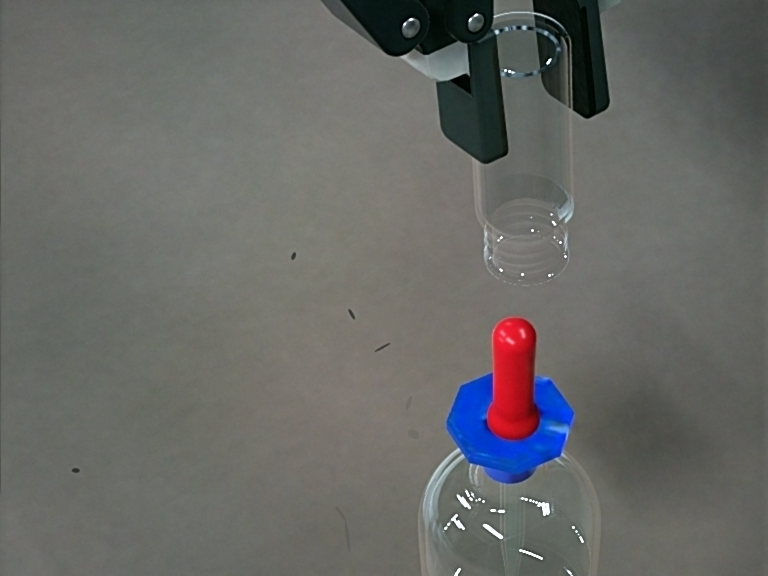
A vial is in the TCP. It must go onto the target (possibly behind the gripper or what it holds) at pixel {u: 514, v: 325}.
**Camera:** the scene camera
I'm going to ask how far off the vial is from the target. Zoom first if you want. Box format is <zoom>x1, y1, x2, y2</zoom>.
<zoom>410, 130, 670, 390</zoom>
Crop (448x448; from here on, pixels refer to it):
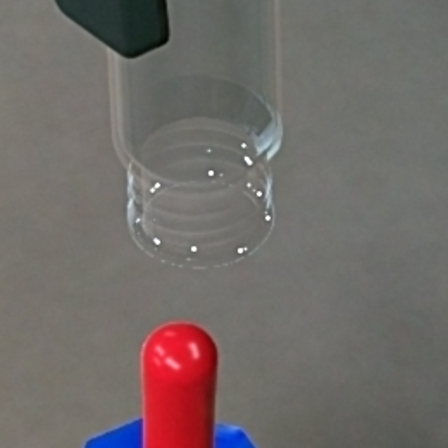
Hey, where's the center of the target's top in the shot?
[180, 337]
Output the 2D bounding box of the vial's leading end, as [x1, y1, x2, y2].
[127, 174, 274, 271]
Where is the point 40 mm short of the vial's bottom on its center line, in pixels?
[193, 25]
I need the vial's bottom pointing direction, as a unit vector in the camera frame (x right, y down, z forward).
[0.07, 0.74, 0.67]
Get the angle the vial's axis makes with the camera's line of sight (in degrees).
49°
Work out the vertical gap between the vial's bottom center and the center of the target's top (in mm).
34.4 mm
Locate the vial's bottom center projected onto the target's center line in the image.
[181, 196]
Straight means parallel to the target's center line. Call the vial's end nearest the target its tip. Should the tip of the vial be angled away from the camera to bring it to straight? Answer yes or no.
yes
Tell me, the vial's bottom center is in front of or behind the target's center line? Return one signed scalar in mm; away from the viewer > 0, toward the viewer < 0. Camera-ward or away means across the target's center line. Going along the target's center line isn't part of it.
-5.4
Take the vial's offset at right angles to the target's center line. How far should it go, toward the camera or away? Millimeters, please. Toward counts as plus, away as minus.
-5.4 mm
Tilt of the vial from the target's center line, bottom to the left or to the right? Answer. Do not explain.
Right
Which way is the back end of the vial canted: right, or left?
It's canted left.
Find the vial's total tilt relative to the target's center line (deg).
7°
